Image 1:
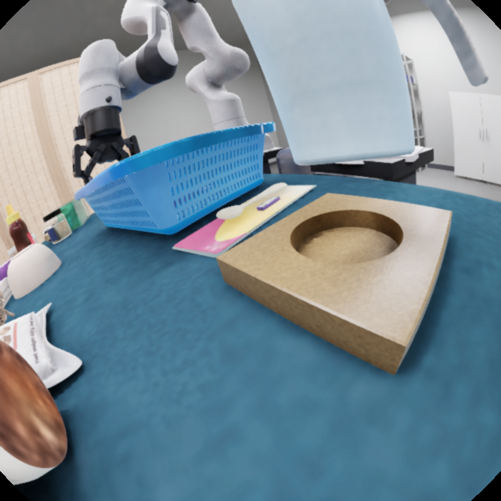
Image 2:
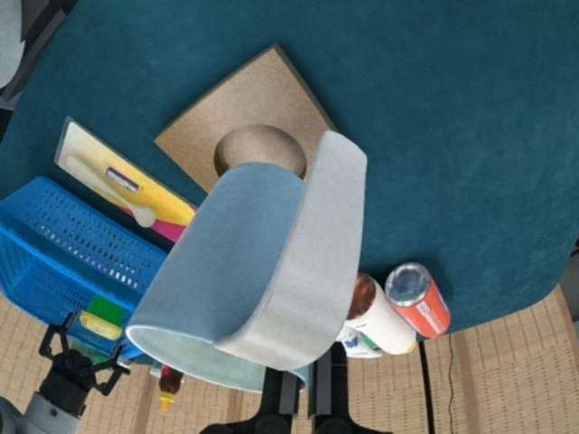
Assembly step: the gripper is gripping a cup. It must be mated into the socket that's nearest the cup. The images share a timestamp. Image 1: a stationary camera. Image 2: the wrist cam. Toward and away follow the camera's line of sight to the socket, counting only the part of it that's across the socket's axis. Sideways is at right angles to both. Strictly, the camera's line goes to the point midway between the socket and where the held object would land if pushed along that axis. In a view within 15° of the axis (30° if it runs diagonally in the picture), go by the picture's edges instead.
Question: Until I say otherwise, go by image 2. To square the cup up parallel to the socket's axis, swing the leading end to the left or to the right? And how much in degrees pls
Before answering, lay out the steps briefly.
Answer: Leading end at [264, 202]
50 mm back along its center line: [243, 269]
If it were straight, that would be at [253, 270]
The difference has a component of 10.1 px to the left
At about 1.99 px/mm, that's 10.1 / 1.99 = 5.1 mm
Its rear end leans asin(5.1 / 50) = 6° that way, so its leading end points to the right
Answer: left, 6°
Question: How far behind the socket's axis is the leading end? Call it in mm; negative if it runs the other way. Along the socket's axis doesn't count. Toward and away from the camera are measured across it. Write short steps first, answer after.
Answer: Image 2: leading end at [264, 202], socket at [259, 165]
Image 1: leading end at [355, 156], socket at [346, 231]
Let g be the gap along the axis, d the offset away from image 2's camera, and s the offset to the right in image 2
s ≈ 8.7 mm
In image 2 it looks 21.5 mm out along the axis: 0.6 g + 0.8 d - 0.03 s = 21.5
In image 1 it looks 37.6 mm out along the axis: 0.9 g - 0.1 d - 0.43 s = 37.6
Solving: g = 45.2 mm, d = -6.7 mm
Answer: -6.7
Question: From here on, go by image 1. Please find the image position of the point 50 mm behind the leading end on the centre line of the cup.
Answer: [333, 64]
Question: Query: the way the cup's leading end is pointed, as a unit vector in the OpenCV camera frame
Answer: [0.23, 0.90, 0.37]
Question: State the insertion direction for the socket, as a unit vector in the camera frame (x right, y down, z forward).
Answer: [0.24, 0.86, 0.46]
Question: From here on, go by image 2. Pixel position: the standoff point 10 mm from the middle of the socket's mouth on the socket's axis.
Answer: [257, 173]
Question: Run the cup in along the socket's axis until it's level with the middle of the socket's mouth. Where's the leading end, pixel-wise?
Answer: [272, 160]
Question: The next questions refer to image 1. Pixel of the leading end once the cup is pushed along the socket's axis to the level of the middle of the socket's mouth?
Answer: [360, 235]
